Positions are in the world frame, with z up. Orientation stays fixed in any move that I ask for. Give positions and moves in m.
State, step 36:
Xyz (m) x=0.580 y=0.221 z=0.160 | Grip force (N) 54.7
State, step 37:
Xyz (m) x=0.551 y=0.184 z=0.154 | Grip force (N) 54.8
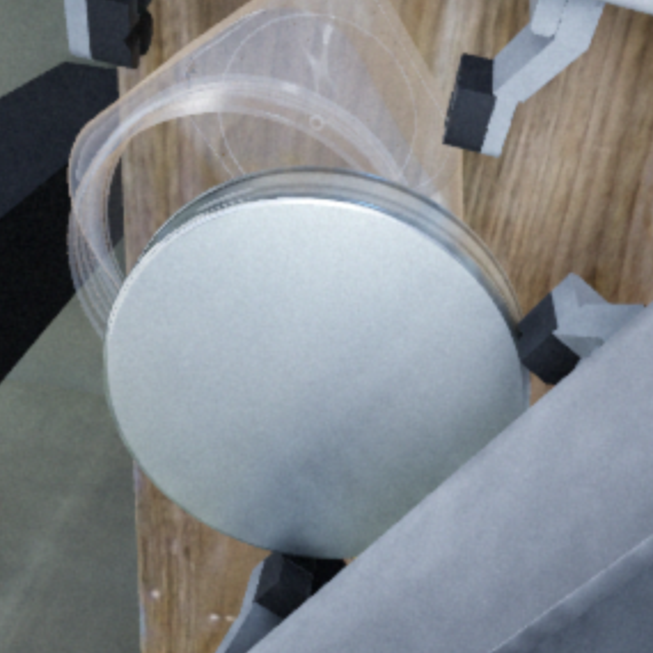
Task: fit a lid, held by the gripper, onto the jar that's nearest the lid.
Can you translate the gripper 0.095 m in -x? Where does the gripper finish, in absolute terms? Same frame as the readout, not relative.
x=0.456 y=0.184 z=0.154
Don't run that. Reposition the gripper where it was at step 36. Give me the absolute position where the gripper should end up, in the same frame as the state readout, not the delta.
x=0.580 y=0.221 z=0.160
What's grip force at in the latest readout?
54.8 N
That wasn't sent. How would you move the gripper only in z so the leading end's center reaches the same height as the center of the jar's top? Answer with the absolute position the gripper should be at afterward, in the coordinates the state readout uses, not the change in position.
x=0.551 y=0.184 z=0.134
